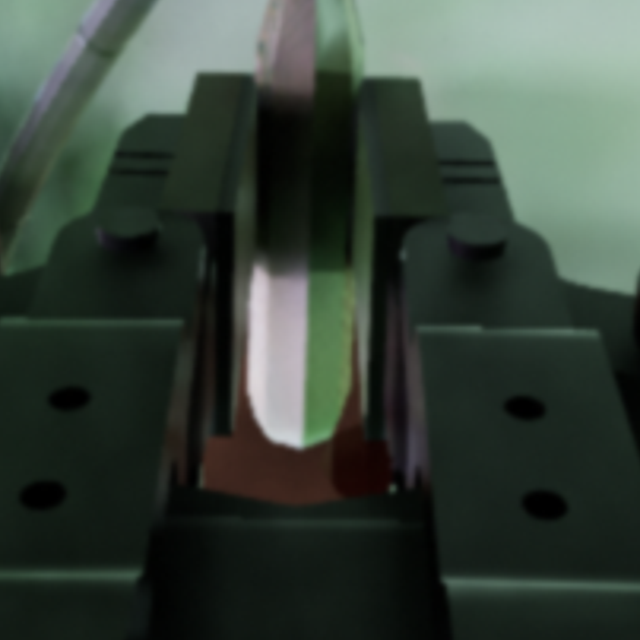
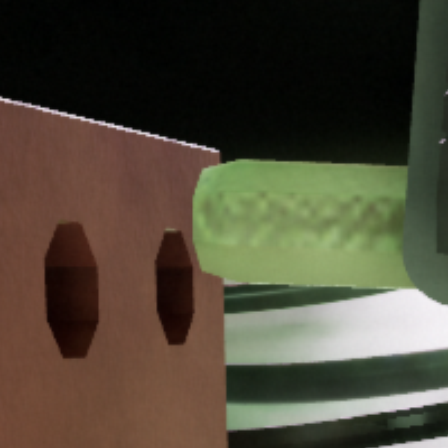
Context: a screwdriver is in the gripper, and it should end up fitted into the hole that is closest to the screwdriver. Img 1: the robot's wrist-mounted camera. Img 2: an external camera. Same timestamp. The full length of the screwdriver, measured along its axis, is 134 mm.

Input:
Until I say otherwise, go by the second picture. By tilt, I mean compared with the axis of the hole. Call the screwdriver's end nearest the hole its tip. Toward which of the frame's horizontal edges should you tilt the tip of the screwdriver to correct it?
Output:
Toward the bottom edge

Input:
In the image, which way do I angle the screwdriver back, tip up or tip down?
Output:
Tip down

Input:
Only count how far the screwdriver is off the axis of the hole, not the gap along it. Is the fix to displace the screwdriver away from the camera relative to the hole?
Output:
No

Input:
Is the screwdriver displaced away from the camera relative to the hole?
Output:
Yes

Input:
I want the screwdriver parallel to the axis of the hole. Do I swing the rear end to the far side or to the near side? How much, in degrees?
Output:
1 degree to the far side

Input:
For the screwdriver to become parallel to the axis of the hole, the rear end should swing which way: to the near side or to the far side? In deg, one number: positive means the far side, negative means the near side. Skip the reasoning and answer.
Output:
1
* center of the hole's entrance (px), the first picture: [373, 461]
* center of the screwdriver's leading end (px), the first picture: [298, 416]
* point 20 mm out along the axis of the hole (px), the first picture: [374, 331]
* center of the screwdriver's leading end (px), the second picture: [208, 221]
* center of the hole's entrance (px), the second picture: [72, 289]
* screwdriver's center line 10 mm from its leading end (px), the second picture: [306, 224]
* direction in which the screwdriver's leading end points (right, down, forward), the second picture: [-1.00, -0.04, 0.09]
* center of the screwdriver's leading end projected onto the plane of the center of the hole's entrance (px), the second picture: [100, 222]
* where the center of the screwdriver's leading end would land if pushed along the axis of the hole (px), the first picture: [299, 488]

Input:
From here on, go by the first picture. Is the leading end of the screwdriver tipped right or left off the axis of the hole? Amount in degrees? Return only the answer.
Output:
1 degree left

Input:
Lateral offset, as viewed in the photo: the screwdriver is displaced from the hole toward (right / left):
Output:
Left

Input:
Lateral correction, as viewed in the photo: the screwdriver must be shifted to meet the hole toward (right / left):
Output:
Right
